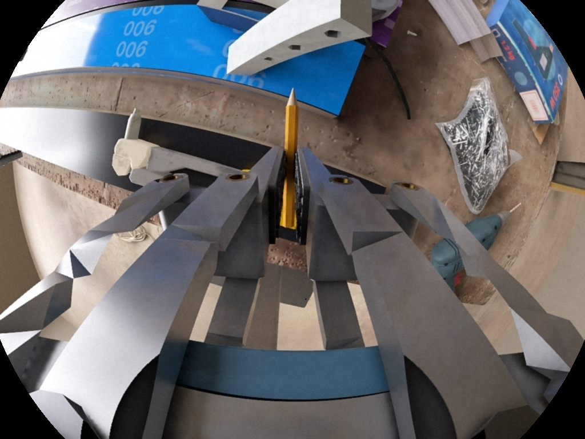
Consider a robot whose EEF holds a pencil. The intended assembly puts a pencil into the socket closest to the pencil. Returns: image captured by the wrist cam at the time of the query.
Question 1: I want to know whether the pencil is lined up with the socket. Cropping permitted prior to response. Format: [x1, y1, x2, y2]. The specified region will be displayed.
[240, 10, 380, 150]
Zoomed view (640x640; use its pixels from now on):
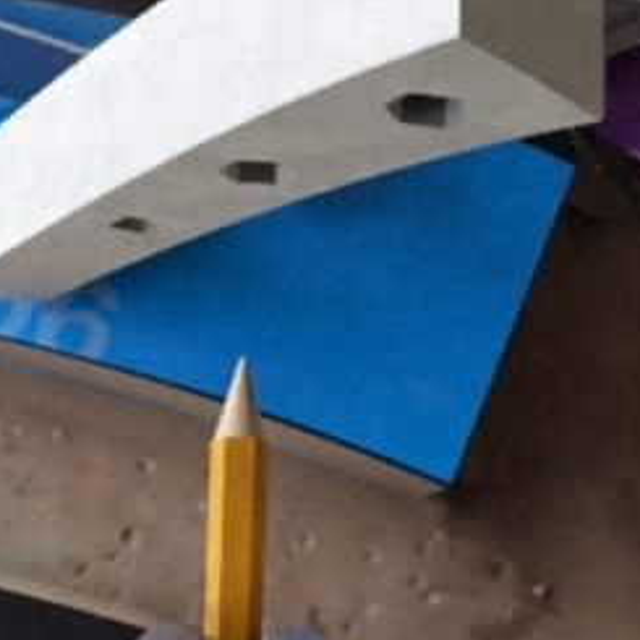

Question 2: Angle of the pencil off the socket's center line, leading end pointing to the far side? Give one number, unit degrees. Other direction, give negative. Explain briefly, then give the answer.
If it were straight, the pencil would be seen about 79° from end-on
It's seen about 74° from end-on
Its rear end leans 79 - 74 = 5° to the near side, so its leading end points to the far side
Final answer: 5

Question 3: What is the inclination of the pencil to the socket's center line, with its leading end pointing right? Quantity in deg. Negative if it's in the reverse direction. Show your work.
Leading end at (243, 358)
30 mm back along its center line: (235, 573)
If it were straight, that would be at (231, 573)
The difference has a component of 4.4 px right
At about 7.52 px/mm, that's 4.4 / 7.52 = 0.6 mm
Its rear end leans asin(0.6 / 30) = 1° that way, so its leading end points left
Final answer: -1

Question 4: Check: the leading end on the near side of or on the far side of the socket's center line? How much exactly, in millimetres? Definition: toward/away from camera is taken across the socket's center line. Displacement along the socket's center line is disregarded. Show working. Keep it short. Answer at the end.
Leading end at (243, 358), socket at (256, 172)
Gap along the axis ≈ 28.6 mm
Pushed straight in, it lands at (255, 168)
Its miss has a component of 4.4 px to the near side
Scale that way ≈ 2.49 px/mm
Offset = 4.4 / 2.49 = 1.8 mm
Final answer: 1.8 mm to the near side

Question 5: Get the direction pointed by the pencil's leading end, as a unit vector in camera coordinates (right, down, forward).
[0.03, -0.95, -0.32]
